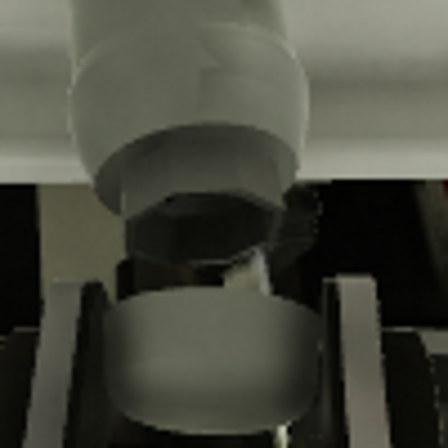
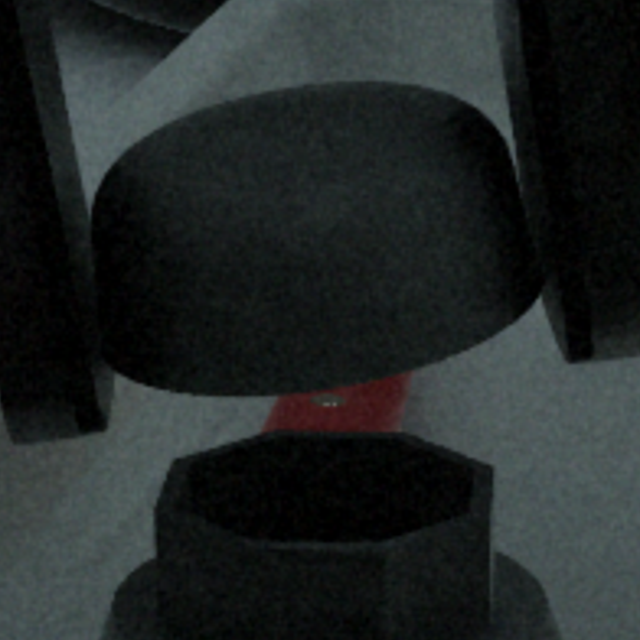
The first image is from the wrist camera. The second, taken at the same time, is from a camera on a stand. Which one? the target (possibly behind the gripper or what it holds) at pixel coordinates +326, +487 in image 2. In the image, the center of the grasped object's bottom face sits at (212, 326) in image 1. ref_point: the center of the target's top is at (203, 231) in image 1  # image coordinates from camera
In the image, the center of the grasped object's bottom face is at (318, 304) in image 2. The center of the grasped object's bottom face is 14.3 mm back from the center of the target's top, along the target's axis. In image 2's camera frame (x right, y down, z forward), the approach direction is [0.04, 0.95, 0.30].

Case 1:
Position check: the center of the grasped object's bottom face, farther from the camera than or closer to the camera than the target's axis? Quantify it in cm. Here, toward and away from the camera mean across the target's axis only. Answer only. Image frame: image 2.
0.16 cm closer

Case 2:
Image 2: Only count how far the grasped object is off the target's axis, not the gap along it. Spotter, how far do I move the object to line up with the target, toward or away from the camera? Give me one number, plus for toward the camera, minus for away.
-1.6 mm

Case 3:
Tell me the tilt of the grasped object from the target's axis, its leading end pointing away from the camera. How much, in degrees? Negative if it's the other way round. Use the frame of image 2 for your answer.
3

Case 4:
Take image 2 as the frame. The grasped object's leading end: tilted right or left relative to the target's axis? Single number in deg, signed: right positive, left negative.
8

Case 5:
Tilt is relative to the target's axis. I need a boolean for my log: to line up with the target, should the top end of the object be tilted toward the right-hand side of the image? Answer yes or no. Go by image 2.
yes
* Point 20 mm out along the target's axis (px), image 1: (219, 361)
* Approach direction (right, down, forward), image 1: [-0.10, -0.84, 0.54]
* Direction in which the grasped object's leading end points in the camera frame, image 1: [0.03, -0.87, 0.48]
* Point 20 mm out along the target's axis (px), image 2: (322, 217)
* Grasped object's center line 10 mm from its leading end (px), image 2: (295, 169)
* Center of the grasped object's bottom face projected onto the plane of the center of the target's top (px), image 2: (322, 496)
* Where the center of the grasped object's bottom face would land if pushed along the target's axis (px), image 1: (201, 236)

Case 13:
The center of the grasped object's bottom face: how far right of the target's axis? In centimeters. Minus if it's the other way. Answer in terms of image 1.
-0.04
